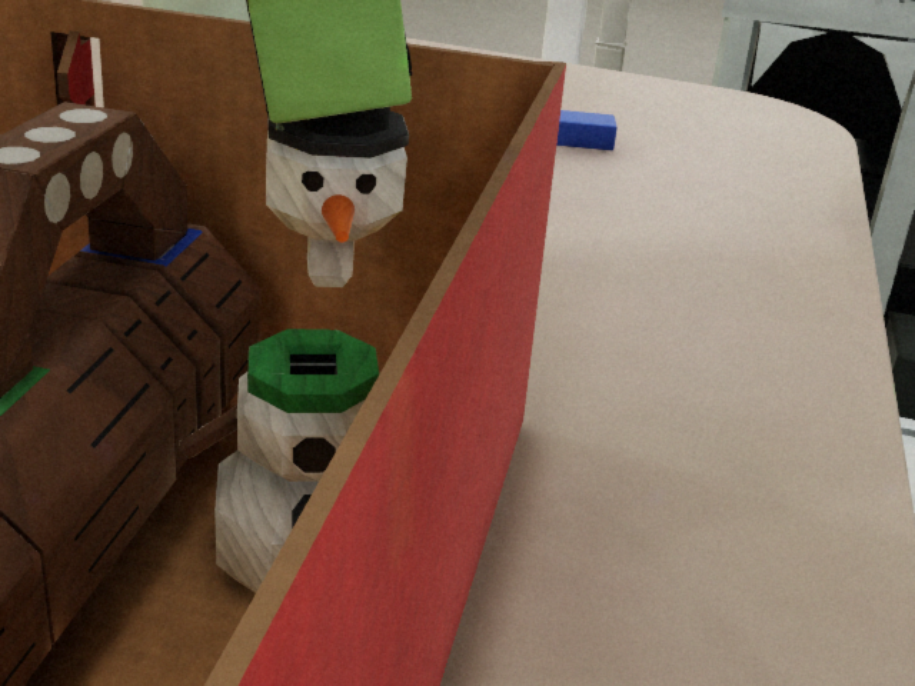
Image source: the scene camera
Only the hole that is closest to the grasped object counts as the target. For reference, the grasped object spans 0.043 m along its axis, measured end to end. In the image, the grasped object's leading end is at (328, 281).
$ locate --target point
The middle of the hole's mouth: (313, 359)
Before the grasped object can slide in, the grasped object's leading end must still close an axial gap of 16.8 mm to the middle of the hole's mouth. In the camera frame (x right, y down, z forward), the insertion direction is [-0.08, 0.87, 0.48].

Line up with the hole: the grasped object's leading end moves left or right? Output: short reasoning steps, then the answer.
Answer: Bottom at (328, 281), hole at (313, 359)
Gap along the axis ≈ 16.8 mm
Pushed straight in, it lands at (326, 358)
Its miss has a component of 12.7 px right
Scale that way ≈ 5.17 px/mm
Offset = 12.7 / 5.17 = 2.5 mm
Answer: left

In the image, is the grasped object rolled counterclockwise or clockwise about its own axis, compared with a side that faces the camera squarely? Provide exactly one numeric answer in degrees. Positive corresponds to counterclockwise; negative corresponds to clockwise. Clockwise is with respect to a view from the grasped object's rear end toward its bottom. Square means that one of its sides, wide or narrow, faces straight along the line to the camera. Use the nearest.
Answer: 4
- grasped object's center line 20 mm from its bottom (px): (334, 181)
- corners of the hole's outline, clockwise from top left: (286, 346), (338, 346), (341, 373), (286, 373)
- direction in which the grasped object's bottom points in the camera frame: [-0.11, 0.87, 0.48]
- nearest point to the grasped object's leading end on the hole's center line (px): (315, 282)
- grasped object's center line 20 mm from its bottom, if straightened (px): (331, 181)
